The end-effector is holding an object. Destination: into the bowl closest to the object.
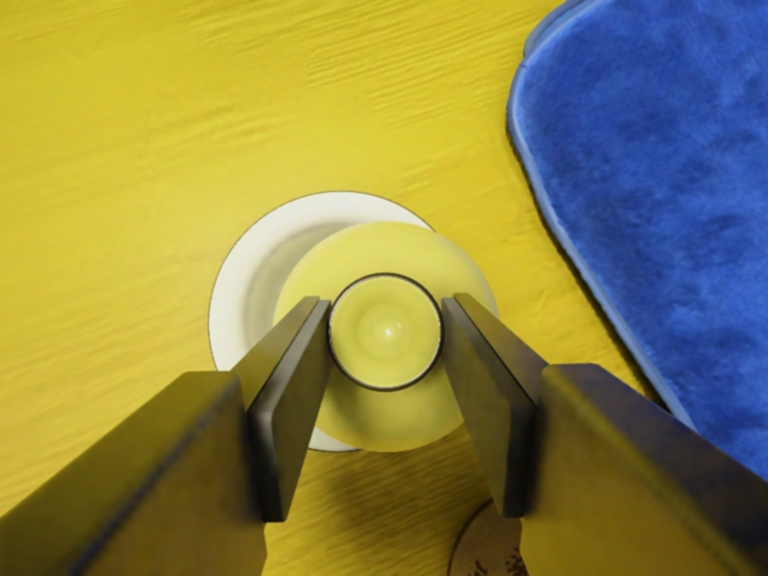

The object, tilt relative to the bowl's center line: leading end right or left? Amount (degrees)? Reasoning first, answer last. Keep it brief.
Leading end at (386, 330)
30 mm back along its center line: (385, 330)
If it were straight, that would be at (393, 331)
The difference has a component of 7.9 px left
At about 4.13 px/mm, that's 7.9 / 4.13 = 1.9 mm
Its rear end leans asin(1.9 / 30) = 4° that way, so its leading end points right
Final answer: Right, 4 degrees
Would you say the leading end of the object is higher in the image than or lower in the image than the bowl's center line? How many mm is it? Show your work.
Leading end at (386, 330), bowl at (342, 315)
Gap along the axis ≈ 4.4 mm
Pushed straight in, it lands at (385, 330)
Its miss has a component of 15.8 px down in the image
Scale that way ≈ 2.89 px/mm
Offset = 15.8 / 2.89 = 5.5 mm
Final answer: Lower, 5.5 mm
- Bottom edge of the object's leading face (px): (386, 450)
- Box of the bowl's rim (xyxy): [215, 196, 464, 445]
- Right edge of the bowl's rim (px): (465, 315)
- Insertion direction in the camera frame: [-0.05, 0.13, 0.99]
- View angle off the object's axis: 0 degrees
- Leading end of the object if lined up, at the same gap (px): (341, 314)
